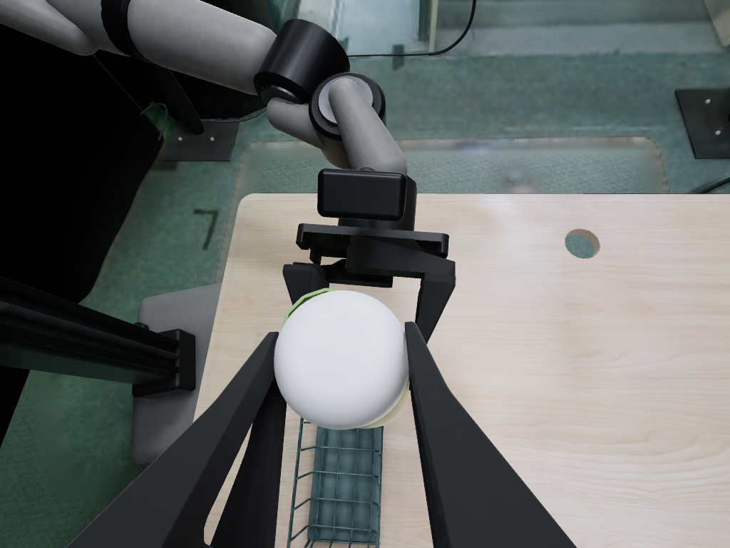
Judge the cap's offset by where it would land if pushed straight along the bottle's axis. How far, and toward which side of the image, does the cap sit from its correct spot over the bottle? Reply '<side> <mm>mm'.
right 10.3mm
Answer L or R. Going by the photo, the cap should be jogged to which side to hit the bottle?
L
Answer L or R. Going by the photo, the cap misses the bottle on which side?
R
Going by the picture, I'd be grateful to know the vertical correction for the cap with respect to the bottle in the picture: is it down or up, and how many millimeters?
Up, 12.9 mm
